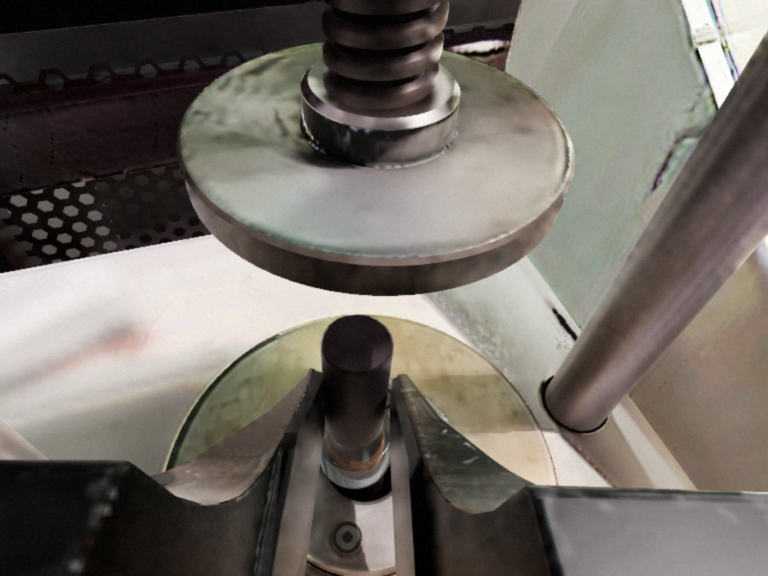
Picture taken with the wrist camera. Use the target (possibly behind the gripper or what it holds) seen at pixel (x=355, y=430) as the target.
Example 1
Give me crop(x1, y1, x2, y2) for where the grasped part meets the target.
crop(270, 300, 470, 500)
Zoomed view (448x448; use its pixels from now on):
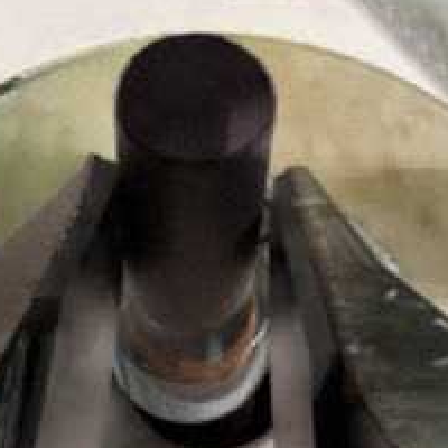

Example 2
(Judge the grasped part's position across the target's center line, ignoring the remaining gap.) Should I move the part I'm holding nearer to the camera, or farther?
I should move it nearer.
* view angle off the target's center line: 24°
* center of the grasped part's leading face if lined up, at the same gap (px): [192, 285]
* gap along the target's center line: 2 mm
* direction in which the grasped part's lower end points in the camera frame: [-0.06, 0.63, 0.77]
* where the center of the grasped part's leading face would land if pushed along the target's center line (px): [190, 278]
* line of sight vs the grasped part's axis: 24°

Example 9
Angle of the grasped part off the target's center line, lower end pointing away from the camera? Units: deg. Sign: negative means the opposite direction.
+1

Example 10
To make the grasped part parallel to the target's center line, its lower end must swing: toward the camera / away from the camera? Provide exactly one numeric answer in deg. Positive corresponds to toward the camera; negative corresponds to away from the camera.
+1
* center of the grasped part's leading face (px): [190, 271]
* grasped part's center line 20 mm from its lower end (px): [192, 203]
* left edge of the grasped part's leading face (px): [125, 270]
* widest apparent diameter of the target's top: 173 px
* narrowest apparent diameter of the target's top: 162 px
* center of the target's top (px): [192, 293]
